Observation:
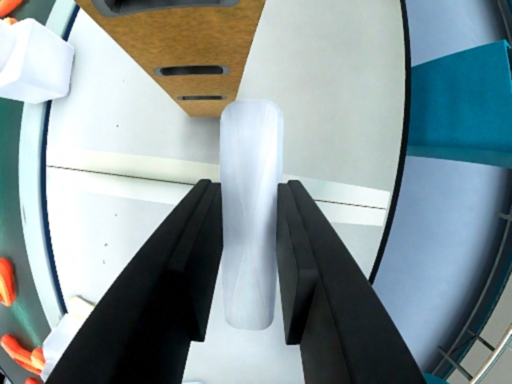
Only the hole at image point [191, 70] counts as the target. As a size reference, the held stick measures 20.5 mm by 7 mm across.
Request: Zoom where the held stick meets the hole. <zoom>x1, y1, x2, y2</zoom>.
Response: <zoom>80, 30, 370, 320</zoom>
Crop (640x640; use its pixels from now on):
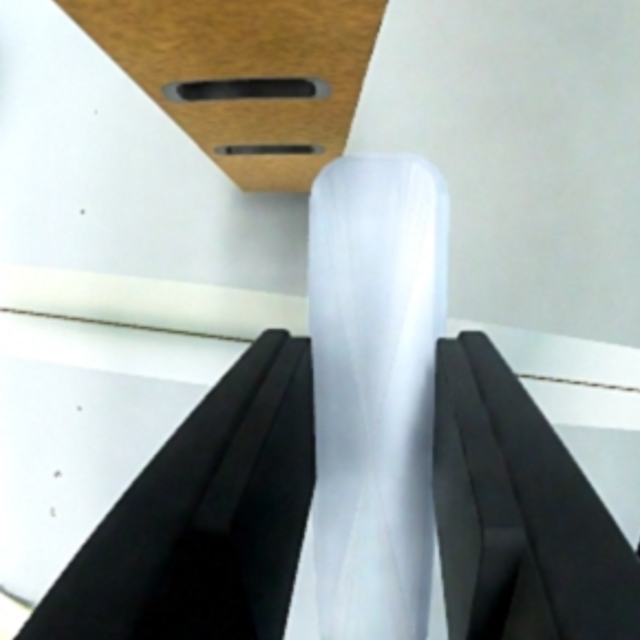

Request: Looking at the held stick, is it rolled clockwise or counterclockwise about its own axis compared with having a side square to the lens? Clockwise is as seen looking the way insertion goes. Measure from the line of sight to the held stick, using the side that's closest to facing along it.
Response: Counterclockwise

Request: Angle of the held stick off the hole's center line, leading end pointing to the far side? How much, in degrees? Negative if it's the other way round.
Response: 1

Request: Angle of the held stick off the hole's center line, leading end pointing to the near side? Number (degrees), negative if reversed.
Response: -1

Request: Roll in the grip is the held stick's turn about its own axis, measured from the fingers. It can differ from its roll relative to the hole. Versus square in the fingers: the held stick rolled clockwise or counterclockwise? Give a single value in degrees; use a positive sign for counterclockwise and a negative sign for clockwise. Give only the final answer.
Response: 5

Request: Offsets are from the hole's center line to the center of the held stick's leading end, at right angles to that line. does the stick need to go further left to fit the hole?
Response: yes

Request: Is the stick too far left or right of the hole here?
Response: right

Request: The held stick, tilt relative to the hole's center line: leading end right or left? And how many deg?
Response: 0°

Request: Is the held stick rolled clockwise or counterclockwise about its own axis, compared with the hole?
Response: Counterclockwise

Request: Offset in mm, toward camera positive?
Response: 3.9 mm
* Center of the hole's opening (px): [245, 89]
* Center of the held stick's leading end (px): [379, 153]
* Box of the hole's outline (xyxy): [176, 79, 315, 100]
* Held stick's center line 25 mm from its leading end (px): [376, 321]
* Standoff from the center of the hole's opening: 11.3 mm
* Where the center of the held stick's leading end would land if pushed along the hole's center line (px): [381, 83]
